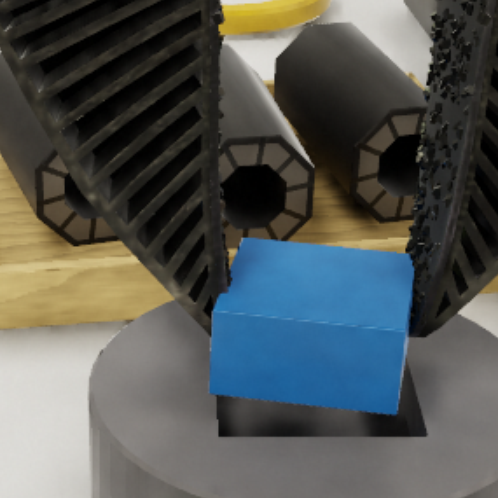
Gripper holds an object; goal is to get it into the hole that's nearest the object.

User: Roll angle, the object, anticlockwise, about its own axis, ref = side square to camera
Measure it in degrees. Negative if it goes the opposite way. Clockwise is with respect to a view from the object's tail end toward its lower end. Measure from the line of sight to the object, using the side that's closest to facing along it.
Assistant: -5

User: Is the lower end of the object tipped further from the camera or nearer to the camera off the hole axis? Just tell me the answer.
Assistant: Nearer

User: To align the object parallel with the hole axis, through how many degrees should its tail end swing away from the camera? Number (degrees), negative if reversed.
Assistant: -3

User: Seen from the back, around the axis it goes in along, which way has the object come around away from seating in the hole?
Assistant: Clockwise

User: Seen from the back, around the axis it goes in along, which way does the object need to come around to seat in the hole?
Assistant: Counterclockwise

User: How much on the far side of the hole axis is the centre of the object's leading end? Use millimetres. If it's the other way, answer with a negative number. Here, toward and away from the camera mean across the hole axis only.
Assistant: -1.5

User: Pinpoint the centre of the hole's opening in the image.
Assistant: [314, 382]

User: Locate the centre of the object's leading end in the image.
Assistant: [312, 363]

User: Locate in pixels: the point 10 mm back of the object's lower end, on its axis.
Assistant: [318, 294]

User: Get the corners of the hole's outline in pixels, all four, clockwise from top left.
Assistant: [210, 333], [399, 333], [428, 436], [218, 437]

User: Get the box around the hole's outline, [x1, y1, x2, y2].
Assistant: [210, 333, 428, 437]

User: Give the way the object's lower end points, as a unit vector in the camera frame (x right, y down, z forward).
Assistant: [-0.03, 0.85, 0.53]

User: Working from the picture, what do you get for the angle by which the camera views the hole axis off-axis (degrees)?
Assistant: 59 deg

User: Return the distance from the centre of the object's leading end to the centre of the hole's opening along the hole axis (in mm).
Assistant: 3.8 mm

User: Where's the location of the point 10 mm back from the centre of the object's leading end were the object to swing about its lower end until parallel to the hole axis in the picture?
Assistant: [317, 296]

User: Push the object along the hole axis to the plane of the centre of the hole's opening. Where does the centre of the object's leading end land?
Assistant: [311, 388]
